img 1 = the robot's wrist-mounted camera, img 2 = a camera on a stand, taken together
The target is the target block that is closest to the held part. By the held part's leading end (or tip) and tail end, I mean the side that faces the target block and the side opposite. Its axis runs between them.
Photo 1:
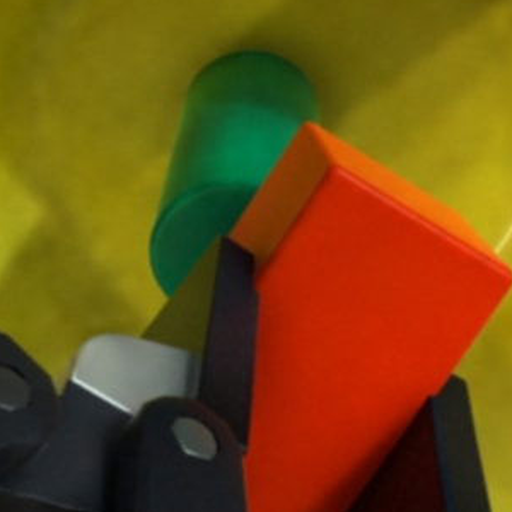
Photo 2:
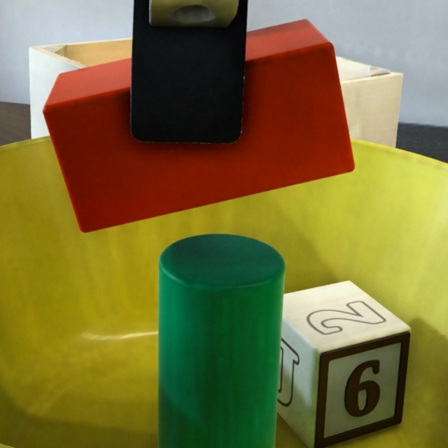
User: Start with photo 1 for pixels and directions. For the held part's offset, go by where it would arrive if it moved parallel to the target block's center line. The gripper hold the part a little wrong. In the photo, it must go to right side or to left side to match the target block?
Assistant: Left side
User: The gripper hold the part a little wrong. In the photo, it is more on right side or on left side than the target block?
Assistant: Right side
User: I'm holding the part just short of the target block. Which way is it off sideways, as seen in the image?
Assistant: Right.
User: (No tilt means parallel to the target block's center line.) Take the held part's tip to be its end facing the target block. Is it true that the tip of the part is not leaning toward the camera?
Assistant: Yes
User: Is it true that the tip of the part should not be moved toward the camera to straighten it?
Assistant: No
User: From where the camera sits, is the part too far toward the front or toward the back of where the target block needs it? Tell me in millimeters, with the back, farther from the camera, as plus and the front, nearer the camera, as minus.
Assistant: +2.2 mm
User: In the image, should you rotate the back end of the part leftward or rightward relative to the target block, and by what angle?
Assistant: Leftward, 6.6°
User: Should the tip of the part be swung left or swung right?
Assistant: It should be swung right.
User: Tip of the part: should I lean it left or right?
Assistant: Right.
